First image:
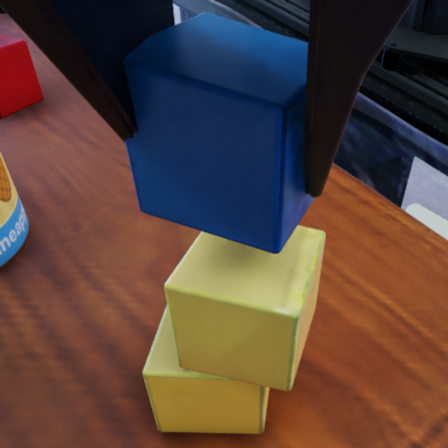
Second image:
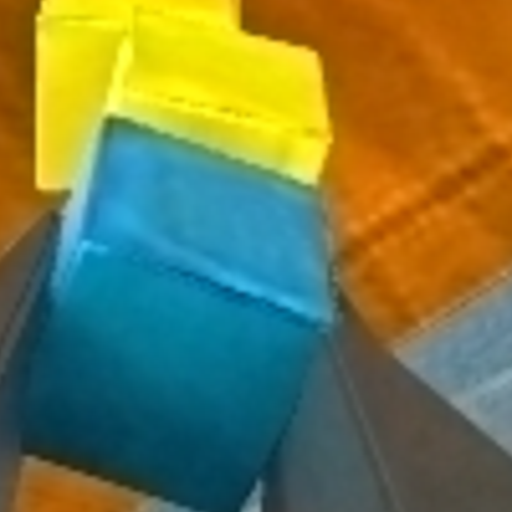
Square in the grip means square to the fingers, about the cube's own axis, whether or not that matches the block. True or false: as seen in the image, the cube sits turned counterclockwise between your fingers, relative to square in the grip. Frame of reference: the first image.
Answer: False
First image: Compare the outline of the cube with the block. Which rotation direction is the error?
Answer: Clockwise
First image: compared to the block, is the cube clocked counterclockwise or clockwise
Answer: clockwise
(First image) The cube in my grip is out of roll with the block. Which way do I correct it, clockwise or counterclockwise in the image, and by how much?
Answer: Counterclockwise, by 8°.
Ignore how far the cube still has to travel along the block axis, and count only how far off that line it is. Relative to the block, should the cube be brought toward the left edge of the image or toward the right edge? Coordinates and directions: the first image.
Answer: It should be brought toward the right edge.
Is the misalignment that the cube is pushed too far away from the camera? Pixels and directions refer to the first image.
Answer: Yes
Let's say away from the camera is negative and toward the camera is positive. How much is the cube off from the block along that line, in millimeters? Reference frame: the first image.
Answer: -3.3 mm
